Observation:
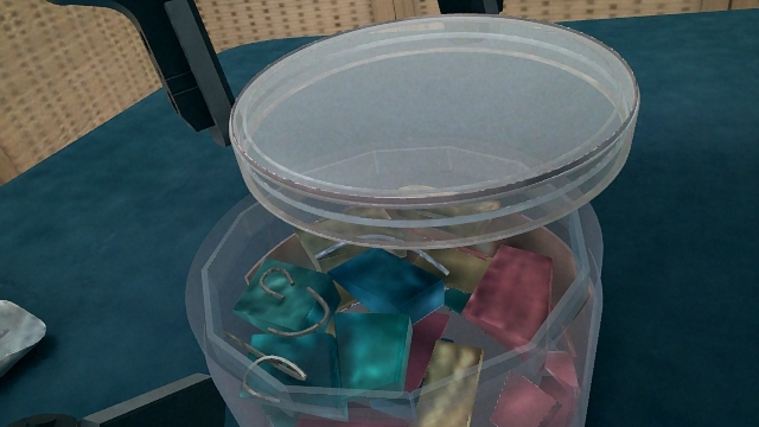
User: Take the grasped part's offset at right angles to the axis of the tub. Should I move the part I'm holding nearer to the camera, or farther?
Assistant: I should move it nearer.
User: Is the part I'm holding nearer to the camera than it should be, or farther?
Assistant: It's farther than it should be.
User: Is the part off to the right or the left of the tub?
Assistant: It's off to the right.
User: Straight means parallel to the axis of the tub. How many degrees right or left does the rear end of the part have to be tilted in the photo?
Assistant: 3° left.
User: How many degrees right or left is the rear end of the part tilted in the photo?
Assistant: 3° right.
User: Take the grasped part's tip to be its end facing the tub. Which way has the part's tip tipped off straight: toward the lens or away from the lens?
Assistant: Away from the lens, by 4°.
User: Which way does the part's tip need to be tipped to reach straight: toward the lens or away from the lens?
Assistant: Toward the lens, by 4°.
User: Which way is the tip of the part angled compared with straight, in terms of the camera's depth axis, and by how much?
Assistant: Away from the camera, 4°
